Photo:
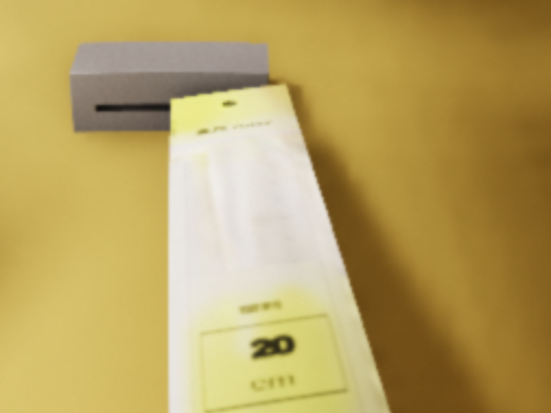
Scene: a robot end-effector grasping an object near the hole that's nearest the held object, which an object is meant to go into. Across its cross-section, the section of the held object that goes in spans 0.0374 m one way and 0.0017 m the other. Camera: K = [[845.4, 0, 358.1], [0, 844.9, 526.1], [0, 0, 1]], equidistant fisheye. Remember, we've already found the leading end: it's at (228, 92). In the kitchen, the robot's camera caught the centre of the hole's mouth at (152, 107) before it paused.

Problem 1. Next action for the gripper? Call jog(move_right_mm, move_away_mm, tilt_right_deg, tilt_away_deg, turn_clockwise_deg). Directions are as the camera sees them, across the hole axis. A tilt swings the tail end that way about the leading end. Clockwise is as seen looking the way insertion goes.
jog(-24.2, 8.6, -2, 10, 9)
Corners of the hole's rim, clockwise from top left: (94, 104), (210, 103), (210, 110), (95, 111)
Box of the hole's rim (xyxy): [94, 103, 210, 111]
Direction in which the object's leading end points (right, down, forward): [-0.17, -0.75, 0.64]
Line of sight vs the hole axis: 30°
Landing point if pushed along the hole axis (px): (228, 89)
